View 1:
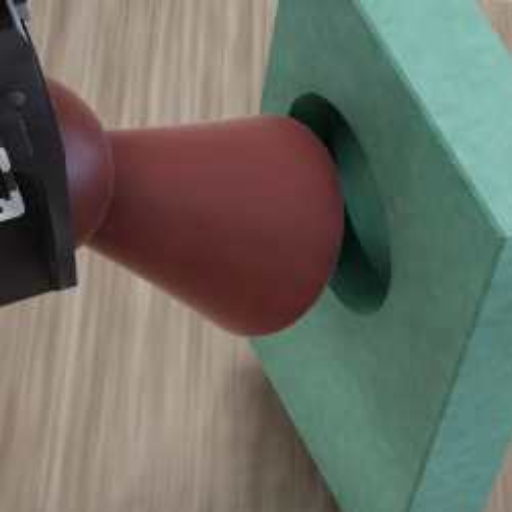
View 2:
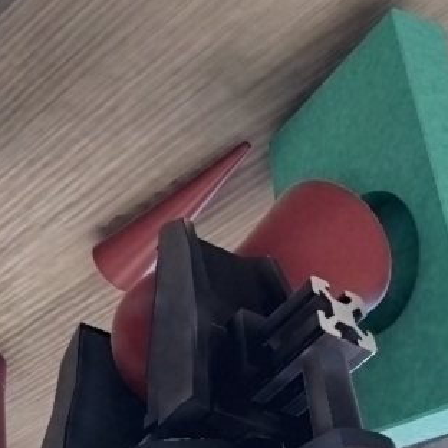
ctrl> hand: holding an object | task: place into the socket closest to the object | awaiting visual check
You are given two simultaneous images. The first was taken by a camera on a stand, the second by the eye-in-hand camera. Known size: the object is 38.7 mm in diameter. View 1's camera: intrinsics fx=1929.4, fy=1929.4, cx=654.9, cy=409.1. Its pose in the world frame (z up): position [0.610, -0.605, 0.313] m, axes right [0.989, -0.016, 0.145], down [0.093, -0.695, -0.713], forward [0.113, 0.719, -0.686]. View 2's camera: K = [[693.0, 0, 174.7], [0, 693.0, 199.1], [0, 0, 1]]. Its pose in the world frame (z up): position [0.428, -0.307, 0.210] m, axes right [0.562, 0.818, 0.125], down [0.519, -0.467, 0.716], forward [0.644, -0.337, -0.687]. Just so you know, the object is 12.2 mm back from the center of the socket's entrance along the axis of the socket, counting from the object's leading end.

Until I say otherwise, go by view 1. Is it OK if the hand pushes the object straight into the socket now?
No. Swing the object's rear end 19 deg down in the image and 26 deg away from the camera, pivoting on its leading end. Shift the object 1 mm up in the image and 2 mm toward the camera. Then guide it straight in.
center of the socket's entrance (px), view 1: (336, 205)
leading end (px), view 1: (268, 227)
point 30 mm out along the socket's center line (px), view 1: (175, 250)
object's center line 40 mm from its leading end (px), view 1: (81, 193)
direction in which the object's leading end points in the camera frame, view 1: [0.57, 0.06, 0.82]
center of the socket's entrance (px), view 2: (368, 262)
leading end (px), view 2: (331, 246)
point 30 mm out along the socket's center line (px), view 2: (273, 245)
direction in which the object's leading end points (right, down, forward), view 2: [0.75, -0.28, 0.60]
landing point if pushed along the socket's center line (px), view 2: (368, 253)
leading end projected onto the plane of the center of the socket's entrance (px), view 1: (332, 210)
